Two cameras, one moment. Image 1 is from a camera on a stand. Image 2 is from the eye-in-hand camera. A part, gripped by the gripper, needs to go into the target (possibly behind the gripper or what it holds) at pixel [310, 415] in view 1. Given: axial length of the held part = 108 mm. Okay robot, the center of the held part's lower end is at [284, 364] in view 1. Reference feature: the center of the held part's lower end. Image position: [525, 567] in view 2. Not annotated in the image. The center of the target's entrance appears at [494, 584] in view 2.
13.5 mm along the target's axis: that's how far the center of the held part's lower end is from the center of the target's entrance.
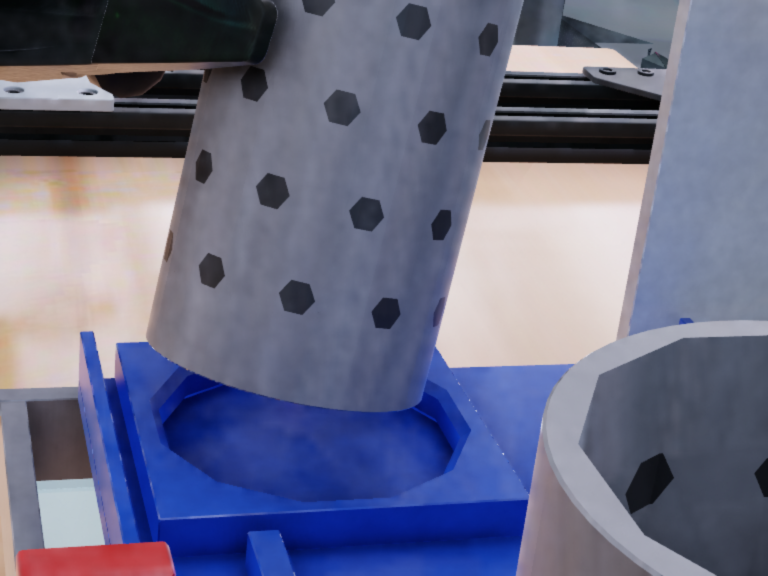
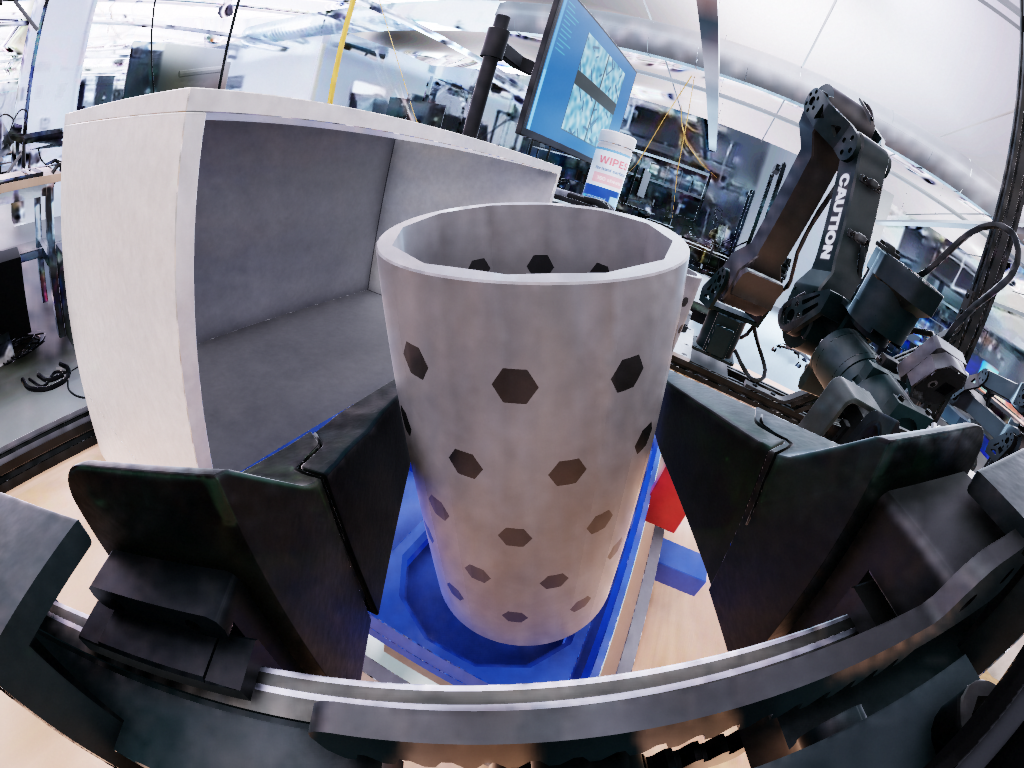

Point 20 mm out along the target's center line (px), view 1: [319, 330]
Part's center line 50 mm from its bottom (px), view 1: [341, 127]
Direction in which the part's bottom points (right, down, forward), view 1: [-0.24, 0.96, 0.18]
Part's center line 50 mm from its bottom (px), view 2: [528, 460]
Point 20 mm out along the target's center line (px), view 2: [508, 549]
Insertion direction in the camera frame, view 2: [-0.25, 0.85, 0.46]
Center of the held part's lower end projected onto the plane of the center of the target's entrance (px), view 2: [514, 589]
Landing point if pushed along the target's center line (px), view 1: [279, 421]

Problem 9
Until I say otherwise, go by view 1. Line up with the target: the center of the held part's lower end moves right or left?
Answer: Right

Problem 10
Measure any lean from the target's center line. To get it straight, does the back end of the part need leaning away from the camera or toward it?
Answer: Toward the camera

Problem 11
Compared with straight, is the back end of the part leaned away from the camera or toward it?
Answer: Away from the camera

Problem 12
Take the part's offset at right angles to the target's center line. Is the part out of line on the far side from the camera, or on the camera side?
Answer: On the camera side, 3.8 mm.

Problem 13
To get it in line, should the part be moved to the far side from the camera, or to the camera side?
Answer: To the far side from the camera, 3.8 mm.

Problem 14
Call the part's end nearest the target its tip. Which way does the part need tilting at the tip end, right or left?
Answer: Right

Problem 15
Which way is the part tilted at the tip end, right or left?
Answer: Left

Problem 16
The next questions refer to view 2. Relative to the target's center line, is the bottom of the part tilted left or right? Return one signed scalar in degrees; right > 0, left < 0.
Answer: 12

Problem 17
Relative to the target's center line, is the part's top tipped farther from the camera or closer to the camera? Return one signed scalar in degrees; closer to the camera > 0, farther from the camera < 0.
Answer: 10

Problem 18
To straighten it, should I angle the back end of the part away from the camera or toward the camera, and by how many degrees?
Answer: Away from the camera, 10 degrees
